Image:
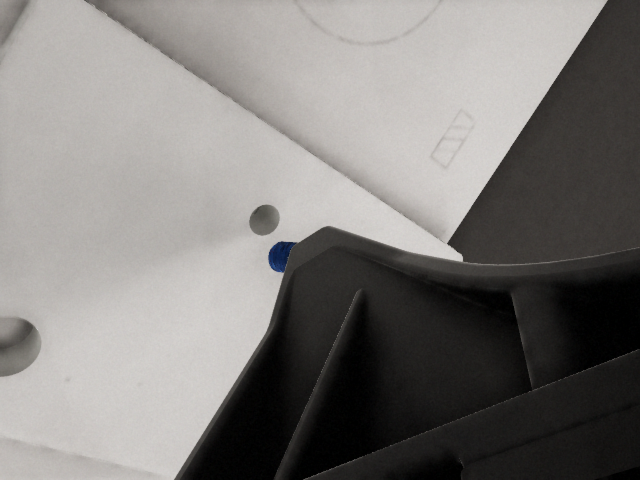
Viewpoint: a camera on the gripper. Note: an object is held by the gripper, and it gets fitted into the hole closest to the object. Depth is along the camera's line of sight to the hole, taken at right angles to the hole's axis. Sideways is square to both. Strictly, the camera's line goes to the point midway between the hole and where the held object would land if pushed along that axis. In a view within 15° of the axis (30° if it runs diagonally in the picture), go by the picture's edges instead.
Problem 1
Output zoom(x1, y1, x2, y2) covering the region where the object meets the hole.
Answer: zoom(190, 180, 310, 300)
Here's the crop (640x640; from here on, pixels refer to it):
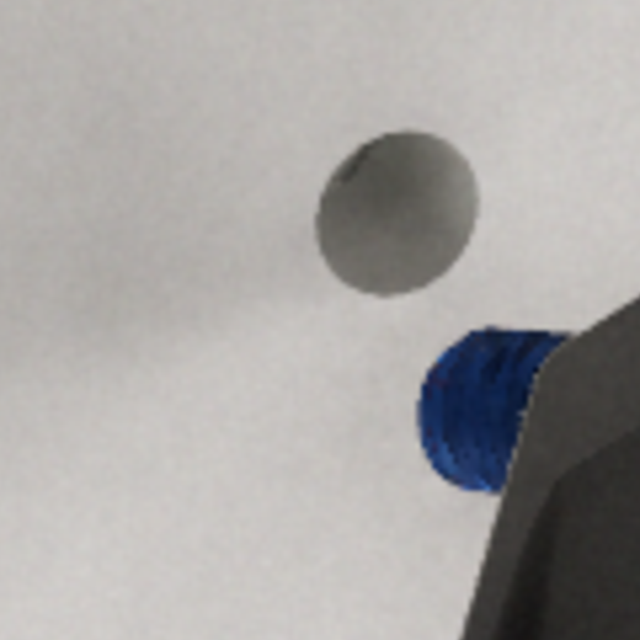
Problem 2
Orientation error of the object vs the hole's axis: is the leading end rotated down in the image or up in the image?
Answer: Down
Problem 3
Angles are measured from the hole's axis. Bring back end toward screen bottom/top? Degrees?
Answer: Toward screen bottom, 21°
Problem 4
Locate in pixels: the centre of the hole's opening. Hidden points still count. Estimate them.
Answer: (399, 215)
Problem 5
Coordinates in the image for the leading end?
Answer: (483, 409)
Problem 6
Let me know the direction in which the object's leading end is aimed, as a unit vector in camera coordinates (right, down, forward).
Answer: [-0.62, -0.04, 0.78]
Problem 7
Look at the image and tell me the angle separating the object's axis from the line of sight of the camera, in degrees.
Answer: 35
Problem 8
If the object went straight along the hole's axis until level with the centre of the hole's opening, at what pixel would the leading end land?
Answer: (364, 298)
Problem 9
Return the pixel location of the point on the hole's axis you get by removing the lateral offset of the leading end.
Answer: (521, 321)
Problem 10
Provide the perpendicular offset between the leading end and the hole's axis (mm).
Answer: 4.8
